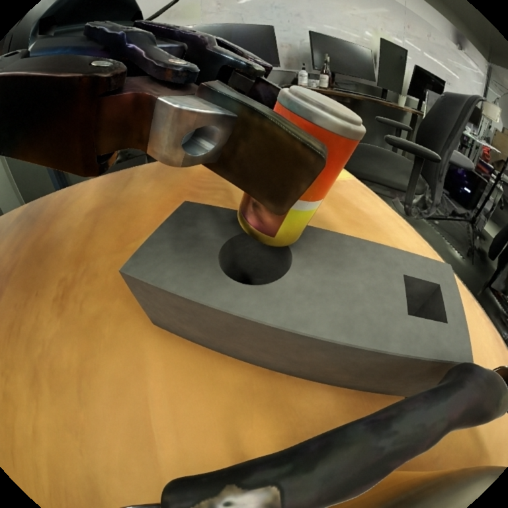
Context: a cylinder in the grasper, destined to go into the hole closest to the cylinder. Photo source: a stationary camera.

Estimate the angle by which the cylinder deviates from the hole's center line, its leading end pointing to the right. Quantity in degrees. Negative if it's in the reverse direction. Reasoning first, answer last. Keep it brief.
Leading end at [269, 221]
50 mm back along its center line: [326, 103]
If it were straight, that would be at [276, 89]
The difference has a component of 49.2 px to the right
At about 3.45 px/mm, that's 49.2 / 3.45 = 14.3 mm
Its rear end leans asin(14.3 / 50) = 17° that way, so its leading end points to the left
Final answer: -17
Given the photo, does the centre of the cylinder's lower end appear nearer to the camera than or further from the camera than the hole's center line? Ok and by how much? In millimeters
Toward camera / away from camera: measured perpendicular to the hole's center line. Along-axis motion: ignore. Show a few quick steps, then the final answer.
Leading end at [269, 221], hole at [255, 255]
Gap along the axis ≈ 5.5 mm
Pushed straight in, it lands at [268, 232]
Its miss has a component of 23.9 px further from the camera
Scale that way ≈ 1.71 px/mm
Offset = 23.9 / 1.71 = 14.0 mm
Final answer: further, 14.0 mm
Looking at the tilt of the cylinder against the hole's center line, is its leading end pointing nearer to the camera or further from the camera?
further
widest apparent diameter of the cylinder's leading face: 67 px
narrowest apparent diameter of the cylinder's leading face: 44 px
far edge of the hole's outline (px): [257, 231]
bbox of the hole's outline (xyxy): [218, 231, 292, 285]
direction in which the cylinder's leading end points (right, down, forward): [-0.29, 0.59, 0.76]
